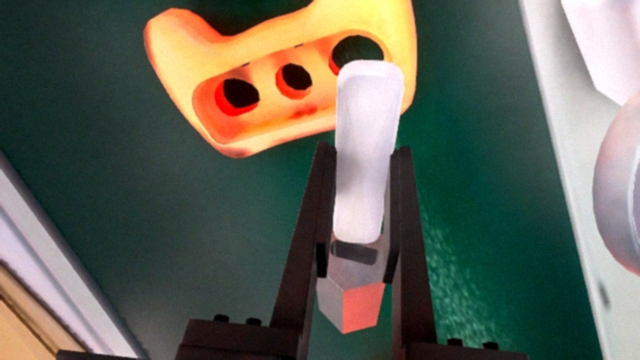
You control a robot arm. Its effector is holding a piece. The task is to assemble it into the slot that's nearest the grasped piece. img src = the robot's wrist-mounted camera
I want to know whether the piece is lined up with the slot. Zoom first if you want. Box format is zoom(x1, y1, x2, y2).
zoom(290, 120, 470, 300)
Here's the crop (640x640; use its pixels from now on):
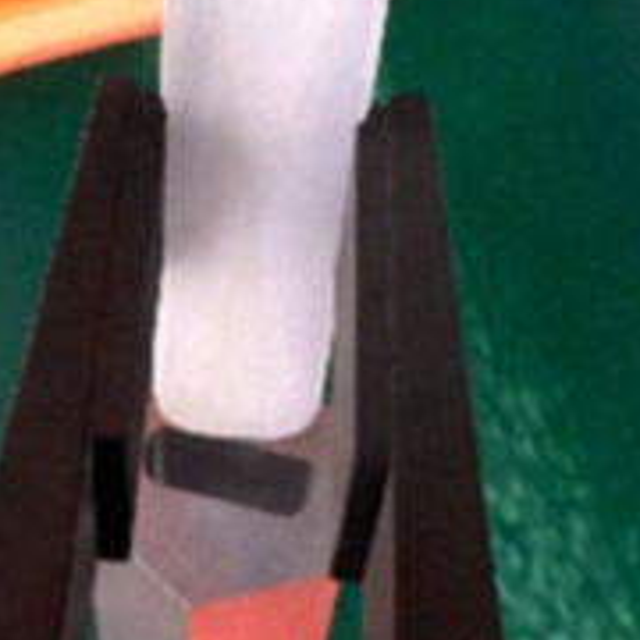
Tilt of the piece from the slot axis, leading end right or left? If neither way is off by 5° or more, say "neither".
neither
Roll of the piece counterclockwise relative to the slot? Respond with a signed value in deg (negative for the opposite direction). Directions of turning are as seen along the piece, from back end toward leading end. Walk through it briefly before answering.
Across its leading end, its midline runs from (175, 417) to (292, 426)
Matched to the slot, that would run from (177, 408) to (291, 435)
So it's rolled about 11° counterclockwise
So: 11
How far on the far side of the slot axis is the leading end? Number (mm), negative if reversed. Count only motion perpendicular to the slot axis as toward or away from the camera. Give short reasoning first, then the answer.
Leading end at (234, 422), slot at (227, 471)
Gap along the axis ≈ 8.6 mm
Pushed straight in, it lands at (232, 453)
Its miss has a component of 18.1 px away from the camera
Scale that way ≈ 6.98 px/mm
Offset = 18.1 / 6.98 = 2.6 mm
So: 2.6
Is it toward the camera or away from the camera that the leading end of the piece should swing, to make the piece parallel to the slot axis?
away
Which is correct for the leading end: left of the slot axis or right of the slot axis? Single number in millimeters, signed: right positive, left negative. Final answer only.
0.5
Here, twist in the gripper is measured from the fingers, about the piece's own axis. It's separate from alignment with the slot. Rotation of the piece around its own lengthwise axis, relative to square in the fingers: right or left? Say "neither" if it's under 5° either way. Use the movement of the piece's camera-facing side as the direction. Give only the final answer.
neither
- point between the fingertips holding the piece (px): (256, 167)
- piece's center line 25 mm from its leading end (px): (246, 293)
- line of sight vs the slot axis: 26°
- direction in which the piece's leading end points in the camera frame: [0.01, 0.69, 0.73]
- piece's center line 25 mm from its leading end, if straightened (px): (240, 316)
